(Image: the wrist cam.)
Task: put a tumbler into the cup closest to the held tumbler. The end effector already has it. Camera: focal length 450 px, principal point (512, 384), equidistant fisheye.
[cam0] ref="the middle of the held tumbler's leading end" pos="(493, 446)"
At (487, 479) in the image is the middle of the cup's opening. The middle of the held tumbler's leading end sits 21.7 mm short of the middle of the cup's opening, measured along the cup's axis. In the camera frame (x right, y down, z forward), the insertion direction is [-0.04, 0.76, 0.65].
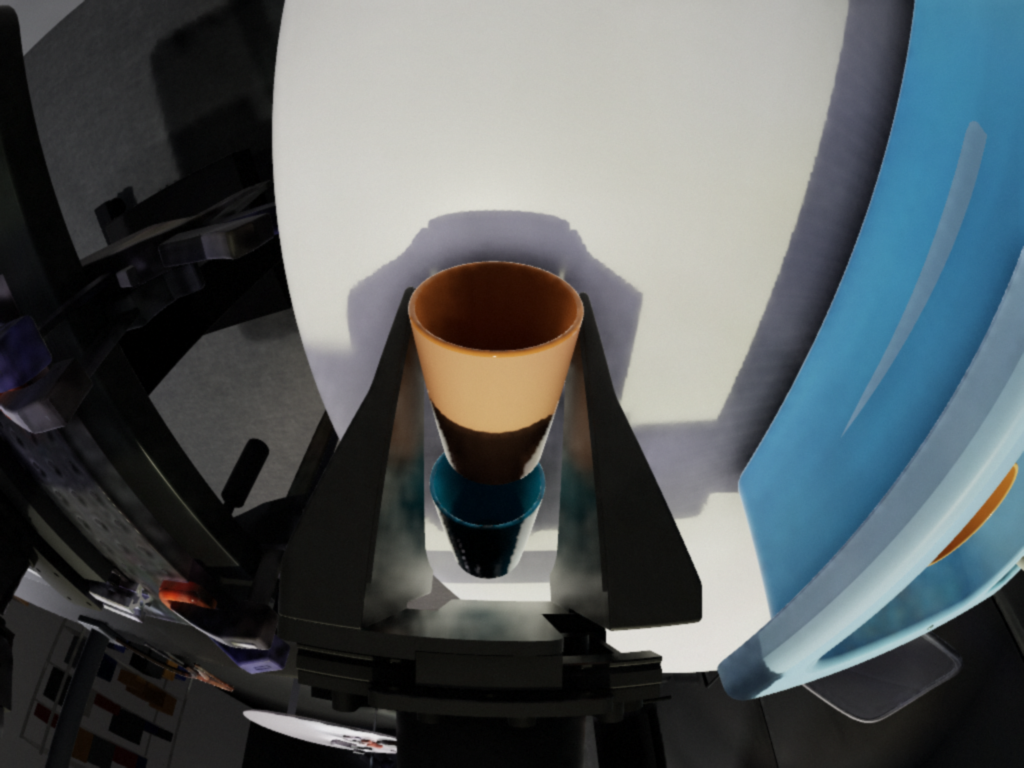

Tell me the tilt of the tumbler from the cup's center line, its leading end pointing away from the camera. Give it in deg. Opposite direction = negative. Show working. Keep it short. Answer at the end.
Leading end at (493, 446)
50 mm back along its center line: (496, 309)
If it were straight, that would be at (495, 306)
The difference has a component of 2.5 px towards the camera
At about 2.17 px/mm, that's 2.5 / 2.17 = 1.2 mm
Its back end leans asin(1.2 / 50) = 1° that way, so its leading end points away from the camera
So: 1
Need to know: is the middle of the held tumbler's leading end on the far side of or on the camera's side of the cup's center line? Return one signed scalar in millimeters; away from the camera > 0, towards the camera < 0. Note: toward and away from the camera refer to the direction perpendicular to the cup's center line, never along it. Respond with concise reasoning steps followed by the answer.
Leading end at (493, 446), cup at (487, 479)
Gap along the axis ≈ 21.7 mm
Pushed straight in, it lands at (492, 487)
Its miss has a component of 8.8 px towards the camera
Scale that way ≈ 2.29 px/mm
Offset = 8.8 / 2.29 = 3.8 mm
So: -3.8
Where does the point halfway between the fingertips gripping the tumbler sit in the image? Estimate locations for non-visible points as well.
(501, 300)
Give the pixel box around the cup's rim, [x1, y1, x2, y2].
[433, 439, 541, 525]
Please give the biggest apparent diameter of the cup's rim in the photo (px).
108 px
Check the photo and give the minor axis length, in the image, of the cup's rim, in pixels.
86 px
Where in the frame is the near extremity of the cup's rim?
(487, 525)
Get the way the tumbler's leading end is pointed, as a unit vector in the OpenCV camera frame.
[-0.04, 0.74, 0.67]
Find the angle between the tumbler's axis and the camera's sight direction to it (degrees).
40°
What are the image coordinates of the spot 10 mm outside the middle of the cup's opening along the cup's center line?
(487, 461)
